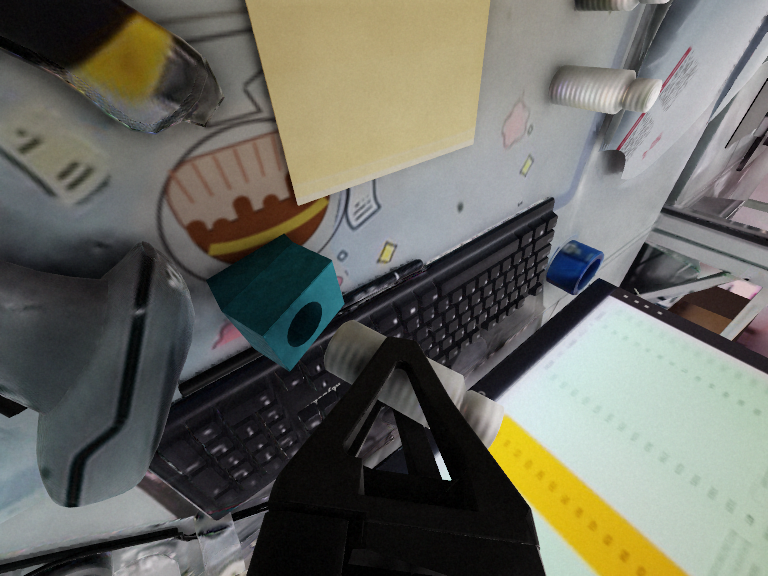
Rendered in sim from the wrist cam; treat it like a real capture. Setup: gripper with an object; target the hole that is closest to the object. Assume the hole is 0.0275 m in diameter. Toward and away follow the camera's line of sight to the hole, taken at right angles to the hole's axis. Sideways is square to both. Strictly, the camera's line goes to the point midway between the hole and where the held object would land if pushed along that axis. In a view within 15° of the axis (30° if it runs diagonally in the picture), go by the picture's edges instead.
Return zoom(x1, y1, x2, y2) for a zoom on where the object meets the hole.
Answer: zoom(240, 170, 570, 500)
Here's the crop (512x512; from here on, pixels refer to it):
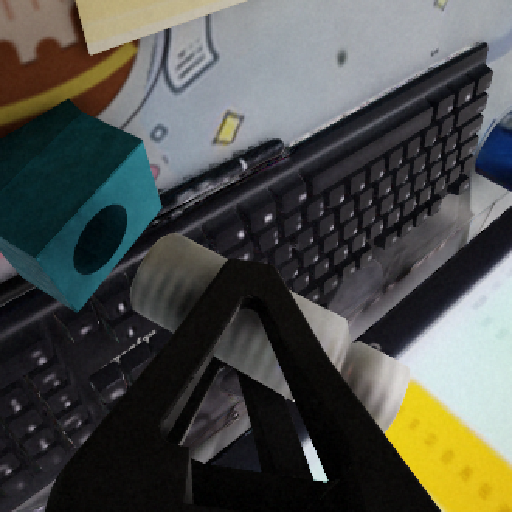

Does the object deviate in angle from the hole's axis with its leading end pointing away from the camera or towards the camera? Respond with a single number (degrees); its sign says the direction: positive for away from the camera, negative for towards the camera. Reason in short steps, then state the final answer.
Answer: If it were straight, the object would be seen about 67° from end-on
It's seen about 73° from end-on
Its back end leans 73 - 67 = 6° away from the camera, so its leading end points towards the camera
Answer: -6

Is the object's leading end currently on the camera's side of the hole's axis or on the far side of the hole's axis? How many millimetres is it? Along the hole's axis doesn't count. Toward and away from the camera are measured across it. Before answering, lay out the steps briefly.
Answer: Leading end at [151, 268], hole at [101, 239]
Gap along the axis ≈ 27.5 mm
Pushed straight in, it lands at [85, 231]
Its miss has a component of 18.5 px towards the camera
Scale that way ≈ 1.51 px/mm
Offset = 18.5 / 1.51 = 12.3 mm
Answer: Camera's side, 12.3 mm
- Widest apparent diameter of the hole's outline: 80 px
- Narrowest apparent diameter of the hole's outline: 39 px
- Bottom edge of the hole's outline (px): [80, 274]
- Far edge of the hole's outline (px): [117, 248]
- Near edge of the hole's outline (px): [83, 228]
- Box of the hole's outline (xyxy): [73, 204, 127, 274]
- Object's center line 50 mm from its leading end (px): [297, 347]
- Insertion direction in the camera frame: [-0.85, -0.39, 0.35]
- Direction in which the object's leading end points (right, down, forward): [-0.88, -0.41, 0.25]
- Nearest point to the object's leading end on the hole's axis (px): [164, 275]
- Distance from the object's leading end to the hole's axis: 12.2 mm
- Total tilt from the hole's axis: 6°
